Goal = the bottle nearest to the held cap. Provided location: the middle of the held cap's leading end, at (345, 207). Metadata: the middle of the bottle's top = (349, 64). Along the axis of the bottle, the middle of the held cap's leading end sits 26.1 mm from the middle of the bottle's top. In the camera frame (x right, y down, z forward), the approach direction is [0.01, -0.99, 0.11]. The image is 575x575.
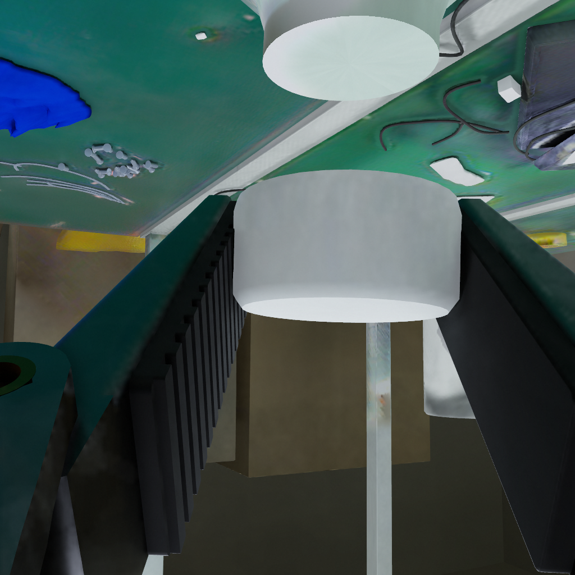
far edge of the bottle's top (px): (349, 101)
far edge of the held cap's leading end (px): (346, 234)
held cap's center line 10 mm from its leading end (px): (344, 268)
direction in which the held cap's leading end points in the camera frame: [0.03, -0.99, 0.16]
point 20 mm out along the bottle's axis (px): (350, 177)
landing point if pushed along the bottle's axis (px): (345, 53)
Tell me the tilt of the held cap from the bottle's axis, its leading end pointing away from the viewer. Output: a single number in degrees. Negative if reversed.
3
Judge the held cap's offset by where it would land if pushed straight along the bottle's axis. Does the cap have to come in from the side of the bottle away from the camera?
No
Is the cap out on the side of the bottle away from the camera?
No
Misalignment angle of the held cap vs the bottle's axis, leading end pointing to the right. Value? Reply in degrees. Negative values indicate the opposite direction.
1
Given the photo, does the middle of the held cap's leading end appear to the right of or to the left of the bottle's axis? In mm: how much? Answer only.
0.7 mm left
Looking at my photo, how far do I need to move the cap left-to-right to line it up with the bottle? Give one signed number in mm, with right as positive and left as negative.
+0.7 mm
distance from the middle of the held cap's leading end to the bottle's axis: 3.8 mm
